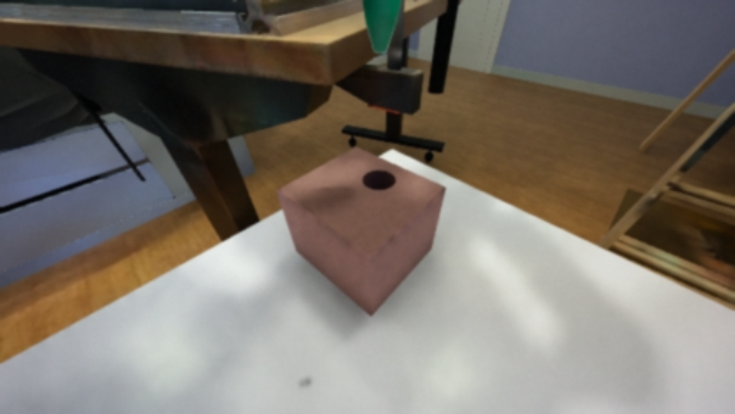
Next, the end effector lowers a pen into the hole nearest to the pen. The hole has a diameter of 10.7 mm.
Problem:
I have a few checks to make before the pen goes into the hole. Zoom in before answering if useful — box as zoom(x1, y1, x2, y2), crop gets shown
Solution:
zoom(260, 0, 550, 290)
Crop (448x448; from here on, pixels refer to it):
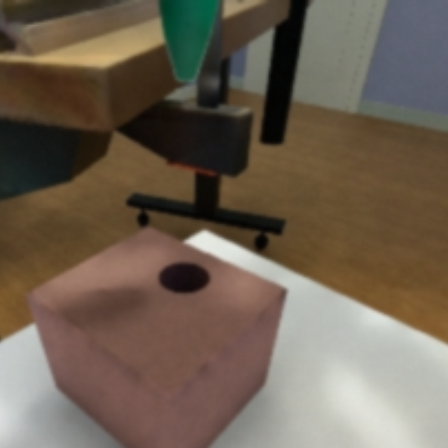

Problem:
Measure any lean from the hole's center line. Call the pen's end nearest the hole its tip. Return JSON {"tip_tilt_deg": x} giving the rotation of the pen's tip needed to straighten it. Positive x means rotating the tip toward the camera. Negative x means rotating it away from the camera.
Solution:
{"tip_tilt_deg": -7}

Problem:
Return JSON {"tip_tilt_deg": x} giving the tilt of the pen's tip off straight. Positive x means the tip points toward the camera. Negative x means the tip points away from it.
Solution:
{"tip_tilt_deg": 7}

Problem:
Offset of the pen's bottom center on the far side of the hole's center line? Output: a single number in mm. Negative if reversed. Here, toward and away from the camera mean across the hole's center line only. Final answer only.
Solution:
+4

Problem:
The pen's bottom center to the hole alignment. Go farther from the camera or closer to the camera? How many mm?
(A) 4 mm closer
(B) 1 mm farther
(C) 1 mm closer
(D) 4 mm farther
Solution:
A
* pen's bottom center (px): (186, 81)
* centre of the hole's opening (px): (184, 277)
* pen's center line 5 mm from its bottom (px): (187, 41)
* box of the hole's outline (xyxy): [158, 262, 209, 293]
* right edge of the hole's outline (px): (210, 277)
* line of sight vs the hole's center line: 54°

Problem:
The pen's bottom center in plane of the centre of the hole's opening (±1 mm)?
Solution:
no
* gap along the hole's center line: 35 mm
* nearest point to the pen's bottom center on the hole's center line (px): (186, 87)
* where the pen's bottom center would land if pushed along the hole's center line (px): (183, 266)
